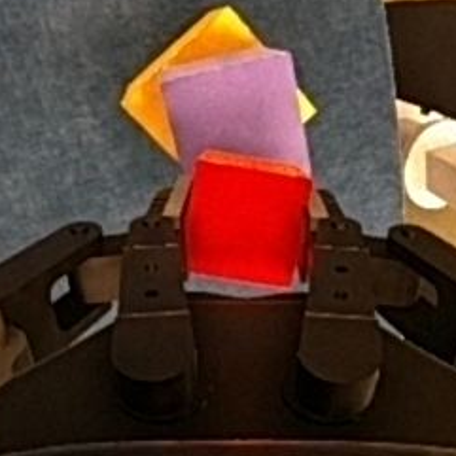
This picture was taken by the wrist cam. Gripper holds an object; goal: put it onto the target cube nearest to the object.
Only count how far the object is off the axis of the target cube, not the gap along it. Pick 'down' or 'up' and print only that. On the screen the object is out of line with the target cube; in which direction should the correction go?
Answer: up
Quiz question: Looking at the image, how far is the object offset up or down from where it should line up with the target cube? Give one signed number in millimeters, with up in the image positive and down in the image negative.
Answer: -25.3 mm
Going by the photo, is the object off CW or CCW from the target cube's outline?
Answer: It's off 22° CW.
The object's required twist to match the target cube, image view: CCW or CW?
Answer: CCW
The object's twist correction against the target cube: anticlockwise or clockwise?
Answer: The twist correction is anticlockwise.
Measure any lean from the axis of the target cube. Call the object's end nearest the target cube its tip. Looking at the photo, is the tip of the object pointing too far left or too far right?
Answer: It's pointing too far right.
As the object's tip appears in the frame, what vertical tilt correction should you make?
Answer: Tip tilted up
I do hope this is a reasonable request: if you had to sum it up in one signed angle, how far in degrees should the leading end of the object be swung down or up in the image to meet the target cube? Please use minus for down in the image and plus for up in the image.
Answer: +11°
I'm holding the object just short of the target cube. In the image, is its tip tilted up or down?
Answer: Down
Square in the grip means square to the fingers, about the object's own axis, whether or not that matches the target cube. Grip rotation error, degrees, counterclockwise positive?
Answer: -9°
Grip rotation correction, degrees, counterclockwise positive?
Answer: +9°
